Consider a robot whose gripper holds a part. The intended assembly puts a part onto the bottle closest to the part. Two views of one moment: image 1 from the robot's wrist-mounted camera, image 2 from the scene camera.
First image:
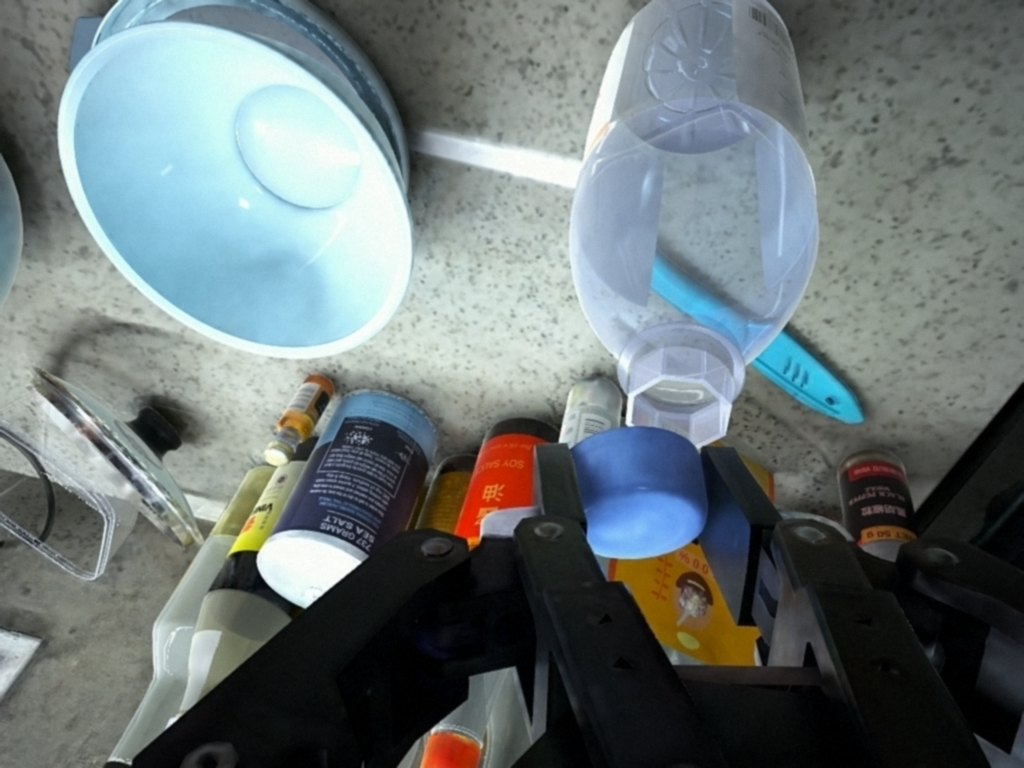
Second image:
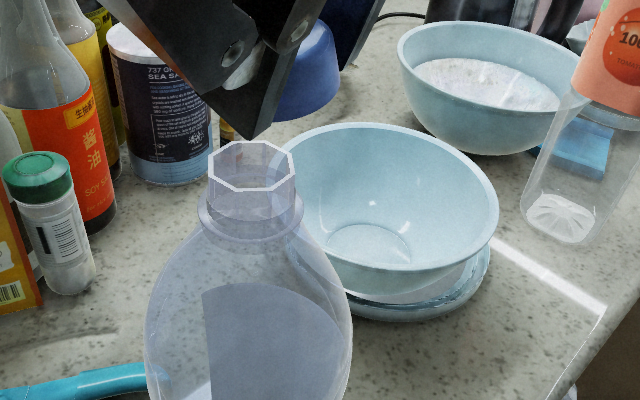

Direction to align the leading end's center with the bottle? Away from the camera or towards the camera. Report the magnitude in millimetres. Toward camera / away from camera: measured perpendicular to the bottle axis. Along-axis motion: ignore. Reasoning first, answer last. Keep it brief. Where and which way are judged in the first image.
The first image: leading end at (629, 468), bottle at (677, 414)
The second image: leading end at (283, 88), bottle at (251, 164)
Let g be the gap along the axis, d the offset away from the first image's camera, and s the offset to the right in the first image
s ≈ -10.0 mm
In the first image it looks 12.9 mm out along the axis: 0.69 g + 0.73 d + 0.03 s = 12.9
In the second image it looks 8.7 mm across the axis (right is positive): -0.77 d - 0.64 s = 8.7
Solving: g = 22.3 mm, d = -3.0 mm
Answer: away, 3.0 mm

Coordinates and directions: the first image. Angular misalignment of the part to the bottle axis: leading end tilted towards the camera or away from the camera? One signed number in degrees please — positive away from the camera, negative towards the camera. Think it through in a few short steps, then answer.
If it were straight, the part would be seen about 48° from end-on
It's seen about 56° from end-on
Its back end leans 56 - 48 = 8° away from the camera, so its leading end points towards the camera
Answer: -8

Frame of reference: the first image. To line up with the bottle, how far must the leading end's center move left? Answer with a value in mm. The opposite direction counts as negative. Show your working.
Leading end at (629, 468), bottle at (677, 414)
Gap along the axis ≈ 22.2 mm
Pushed straight on, it lands at (637, 402)
Its miss has a component of 41.0 px left
Scale that way ≈ 4.1 px/mm
Offset = 41.0 / 4.1 = 10.0 mm
Answer: -10.0

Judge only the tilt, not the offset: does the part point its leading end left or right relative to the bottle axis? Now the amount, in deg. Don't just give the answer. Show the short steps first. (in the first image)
Leading end at (629, 468)
10 mm back along its center line: (634, 506)
If it were straight, that would be at (625, 502)
The difference has a component of 9.0 px right
At about 4.65 px/mm, that's 9.0 / 4.65 = 1.9 mm
Its back end leans asin(1.9 / 10) = 11° that way, so its leading end points left
Answer: left, 11 degrees

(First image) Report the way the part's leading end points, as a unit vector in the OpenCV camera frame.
[0.00, -0.75, 0.66]

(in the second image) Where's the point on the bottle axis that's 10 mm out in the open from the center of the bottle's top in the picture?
(251, 135)

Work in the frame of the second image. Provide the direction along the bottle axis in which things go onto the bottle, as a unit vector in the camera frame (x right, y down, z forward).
[-0.08, 0.76, 0.64]

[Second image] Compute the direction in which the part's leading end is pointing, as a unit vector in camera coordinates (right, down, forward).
[0.13, 0.70, 0.70]

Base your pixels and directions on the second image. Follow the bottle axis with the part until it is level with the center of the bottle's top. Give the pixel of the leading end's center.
(280, 153)

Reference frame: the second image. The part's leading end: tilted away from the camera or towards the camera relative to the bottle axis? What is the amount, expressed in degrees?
away, 4 degrees

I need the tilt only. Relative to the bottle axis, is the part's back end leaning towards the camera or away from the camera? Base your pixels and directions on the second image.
towards

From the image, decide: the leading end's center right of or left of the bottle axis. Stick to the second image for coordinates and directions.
right
